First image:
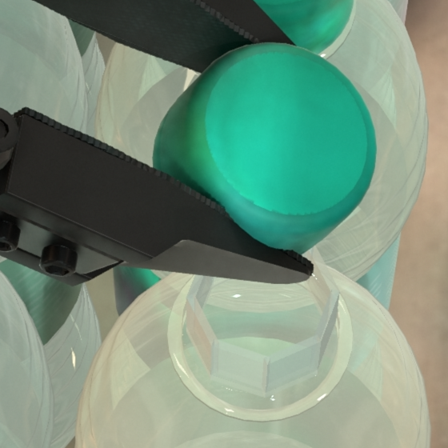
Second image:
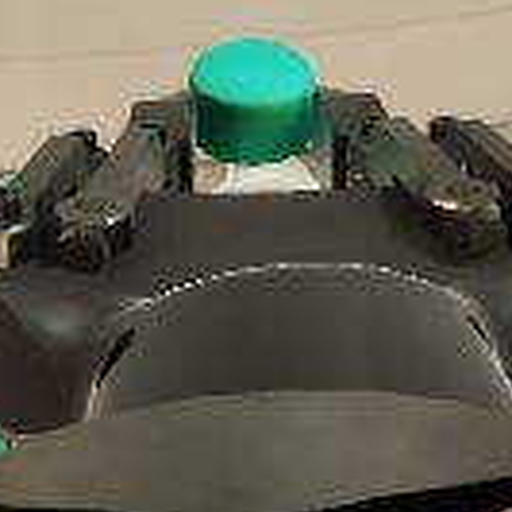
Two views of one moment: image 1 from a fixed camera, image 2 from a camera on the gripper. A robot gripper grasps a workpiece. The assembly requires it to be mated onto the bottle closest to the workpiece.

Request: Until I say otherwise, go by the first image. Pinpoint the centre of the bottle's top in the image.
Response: (262, 293)
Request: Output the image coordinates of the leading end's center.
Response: (246, 172)
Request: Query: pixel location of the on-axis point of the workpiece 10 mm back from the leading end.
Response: (269, 150)
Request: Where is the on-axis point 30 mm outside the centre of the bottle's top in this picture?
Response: (268, 214)
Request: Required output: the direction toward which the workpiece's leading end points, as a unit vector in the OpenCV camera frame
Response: [-0.36, 0.30, 0.89]
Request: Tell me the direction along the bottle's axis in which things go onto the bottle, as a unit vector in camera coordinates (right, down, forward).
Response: [-0.04, 0.42, 0.90]
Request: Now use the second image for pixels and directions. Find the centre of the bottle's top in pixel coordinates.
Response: (267, 184)
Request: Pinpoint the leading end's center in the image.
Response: (251, 127)
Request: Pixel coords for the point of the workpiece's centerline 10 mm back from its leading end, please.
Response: (251, 95)
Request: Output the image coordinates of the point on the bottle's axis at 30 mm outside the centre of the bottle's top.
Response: (264, 128)
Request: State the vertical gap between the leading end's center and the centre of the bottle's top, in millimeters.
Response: 37.0
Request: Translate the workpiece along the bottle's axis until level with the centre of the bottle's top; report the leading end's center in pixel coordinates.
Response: (256, 197)
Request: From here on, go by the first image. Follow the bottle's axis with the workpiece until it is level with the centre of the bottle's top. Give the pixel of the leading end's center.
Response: (241, 273)
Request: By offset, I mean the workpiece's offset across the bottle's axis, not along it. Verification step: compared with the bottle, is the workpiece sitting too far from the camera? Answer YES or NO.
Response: YES
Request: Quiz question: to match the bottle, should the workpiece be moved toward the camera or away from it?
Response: Toward it
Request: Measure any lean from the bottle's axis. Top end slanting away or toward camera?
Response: toward
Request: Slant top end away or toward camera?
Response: away
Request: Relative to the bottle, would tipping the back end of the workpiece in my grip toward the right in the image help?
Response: No
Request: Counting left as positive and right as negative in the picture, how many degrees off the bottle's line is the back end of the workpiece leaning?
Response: -19°
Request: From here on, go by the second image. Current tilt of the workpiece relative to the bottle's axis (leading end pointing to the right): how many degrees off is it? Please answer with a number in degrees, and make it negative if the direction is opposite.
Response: -4
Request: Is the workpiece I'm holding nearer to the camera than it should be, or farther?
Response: It's nearer than it should be.
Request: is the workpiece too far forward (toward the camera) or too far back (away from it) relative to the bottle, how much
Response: too far forward, 4.1 mm
